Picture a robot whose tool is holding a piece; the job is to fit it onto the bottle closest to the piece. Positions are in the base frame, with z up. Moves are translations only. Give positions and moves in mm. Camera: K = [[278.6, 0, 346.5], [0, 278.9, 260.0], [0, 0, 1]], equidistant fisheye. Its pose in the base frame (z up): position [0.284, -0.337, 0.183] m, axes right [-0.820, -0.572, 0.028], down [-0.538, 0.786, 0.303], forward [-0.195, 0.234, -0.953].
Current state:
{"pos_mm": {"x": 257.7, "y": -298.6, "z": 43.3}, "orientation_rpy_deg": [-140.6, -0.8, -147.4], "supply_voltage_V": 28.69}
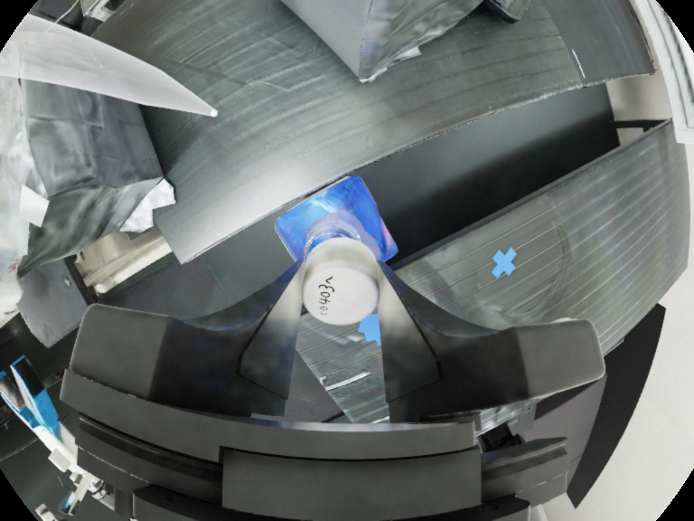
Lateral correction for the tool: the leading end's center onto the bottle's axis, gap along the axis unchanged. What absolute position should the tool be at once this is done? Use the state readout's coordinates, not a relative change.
{"x": 264.5, "y": -298.2, "z": 43.3}
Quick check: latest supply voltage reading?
28.69 V
